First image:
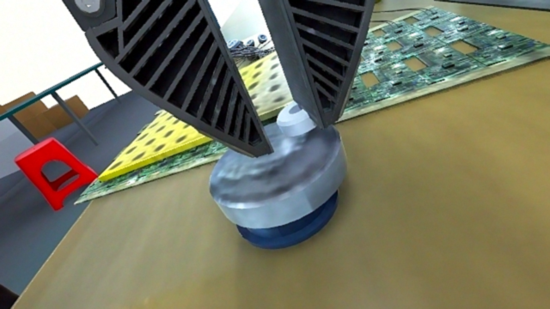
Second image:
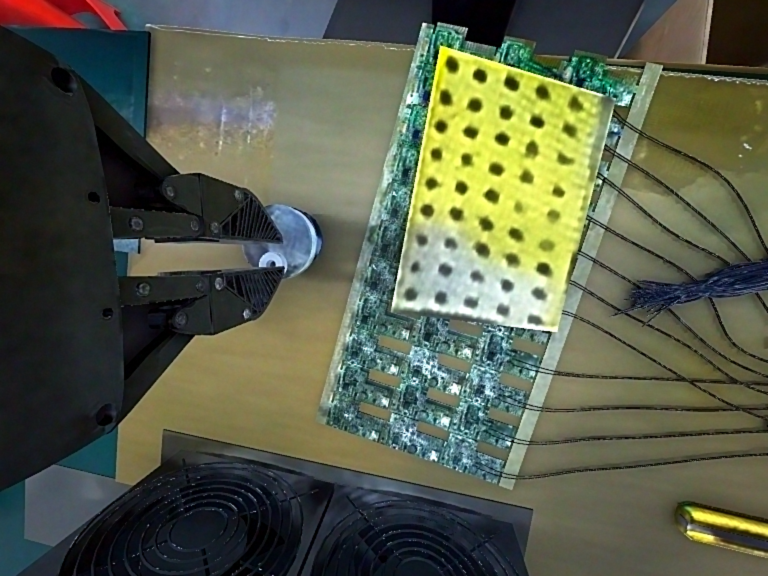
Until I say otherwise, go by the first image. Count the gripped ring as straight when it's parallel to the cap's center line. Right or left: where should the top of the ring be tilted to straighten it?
right
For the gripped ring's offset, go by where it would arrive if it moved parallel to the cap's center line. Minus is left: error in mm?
14.4 mm
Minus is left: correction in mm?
-14.4 mm
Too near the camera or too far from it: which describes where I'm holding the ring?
Too far from it.
